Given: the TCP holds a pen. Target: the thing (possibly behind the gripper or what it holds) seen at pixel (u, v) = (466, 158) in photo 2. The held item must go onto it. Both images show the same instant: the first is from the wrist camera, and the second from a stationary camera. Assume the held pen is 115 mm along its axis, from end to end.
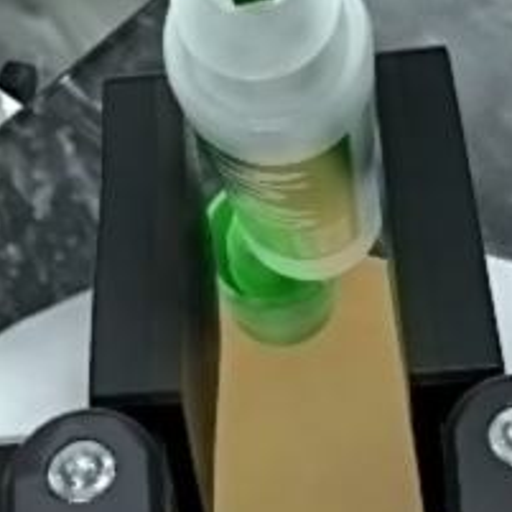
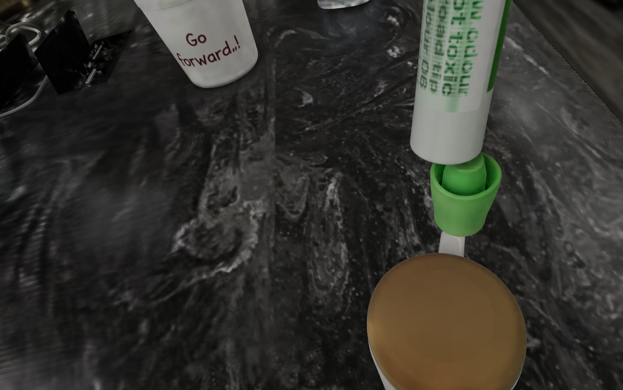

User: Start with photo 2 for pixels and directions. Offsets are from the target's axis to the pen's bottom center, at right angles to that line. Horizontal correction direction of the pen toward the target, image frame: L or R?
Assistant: R

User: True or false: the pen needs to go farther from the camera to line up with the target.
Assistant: False

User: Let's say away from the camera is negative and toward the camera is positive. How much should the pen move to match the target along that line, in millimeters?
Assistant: +1.4 mm

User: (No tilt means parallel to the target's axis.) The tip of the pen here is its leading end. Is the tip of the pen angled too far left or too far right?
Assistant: Too far left

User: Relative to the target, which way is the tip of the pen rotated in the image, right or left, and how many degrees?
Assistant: Left, 4 degrees

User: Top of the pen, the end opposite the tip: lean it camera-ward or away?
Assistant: Camera-ward

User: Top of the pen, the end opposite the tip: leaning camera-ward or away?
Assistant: Away
